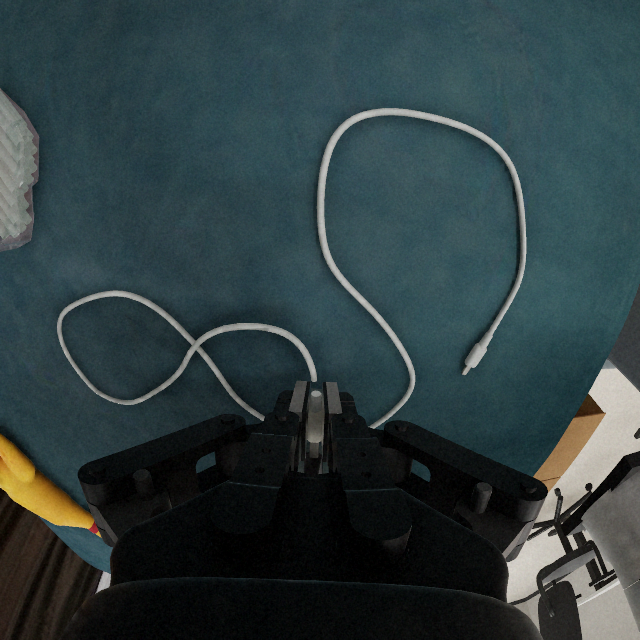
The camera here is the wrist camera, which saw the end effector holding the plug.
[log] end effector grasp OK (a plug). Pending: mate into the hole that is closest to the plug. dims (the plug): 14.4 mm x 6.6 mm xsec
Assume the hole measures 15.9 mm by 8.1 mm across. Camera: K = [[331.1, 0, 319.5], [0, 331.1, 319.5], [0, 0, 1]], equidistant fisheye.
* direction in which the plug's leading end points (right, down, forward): [-0.03, 0.88, 0.48]
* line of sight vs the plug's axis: 39°
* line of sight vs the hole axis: 37°
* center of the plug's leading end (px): [314, 448]
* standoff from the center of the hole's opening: 2 mm
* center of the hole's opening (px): [313, 466]
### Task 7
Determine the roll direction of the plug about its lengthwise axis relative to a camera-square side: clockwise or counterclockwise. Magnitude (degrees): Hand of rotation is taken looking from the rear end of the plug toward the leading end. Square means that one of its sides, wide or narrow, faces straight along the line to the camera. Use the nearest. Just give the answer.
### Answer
0°
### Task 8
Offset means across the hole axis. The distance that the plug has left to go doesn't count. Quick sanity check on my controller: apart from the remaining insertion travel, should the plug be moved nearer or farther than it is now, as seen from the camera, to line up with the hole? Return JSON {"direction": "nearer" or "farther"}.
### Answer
{"direction": "nearer"}
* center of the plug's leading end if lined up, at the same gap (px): [313, 463]
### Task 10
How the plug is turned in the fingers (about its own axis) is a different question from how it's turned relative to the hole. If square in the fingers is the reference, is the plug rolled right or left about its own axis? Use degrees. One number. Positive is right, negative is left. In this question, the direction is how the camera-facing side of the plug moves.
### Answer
0
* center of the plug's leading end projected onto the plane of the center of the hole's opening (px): [313, 451]
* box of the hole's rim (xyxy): [304, 453, 321, 479]
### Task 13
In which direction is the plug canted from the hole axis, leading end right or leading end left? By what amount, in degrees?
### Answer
right, 4°
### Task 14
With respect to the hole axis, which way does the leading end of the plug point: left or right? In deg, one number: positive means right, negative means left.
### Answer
4
